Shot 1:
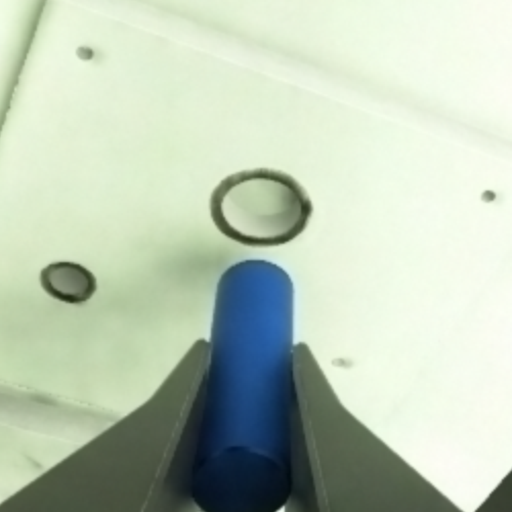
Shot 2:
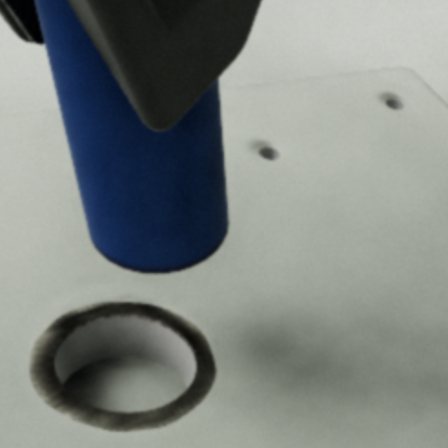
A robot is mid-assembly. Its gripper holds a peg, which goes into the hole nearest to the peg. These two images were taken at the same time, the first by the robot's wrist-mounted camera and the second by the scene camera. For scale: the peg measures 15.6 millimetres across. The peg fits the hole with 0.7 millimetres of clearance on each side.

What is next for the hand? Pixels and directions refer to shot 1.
Tilt the peg's tail end 10° away from the camera, pivoting on its leading end. Shift the peg 4.8 mm towards the camera. Then slide it straight in.
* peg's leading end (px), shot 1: (255, 290)
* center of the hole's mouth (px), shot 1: (261, 209)
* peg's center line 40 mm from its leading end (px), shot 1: (244, 442)
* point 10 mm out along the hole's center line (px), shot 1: (258, 242)
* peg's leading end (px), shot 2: (159, 225)
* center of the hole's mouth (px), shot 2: (126, 360)
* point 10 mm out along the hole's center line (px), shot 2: (127, 301)
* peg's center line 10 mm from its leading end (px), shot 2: (149, 157)
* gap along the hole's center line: 18.9 mm
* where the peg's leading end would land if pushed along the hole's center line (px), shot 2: (155, 343)
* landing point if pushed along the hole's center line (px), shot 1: (261, 226)
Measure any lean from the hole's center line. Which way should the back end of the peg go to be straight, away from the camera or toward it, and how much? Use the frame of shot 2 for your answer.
Away from the camera, 6 degrees.
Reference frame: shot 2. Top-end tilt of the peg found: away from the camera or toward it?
The top end is tilted 6° toward the camera.
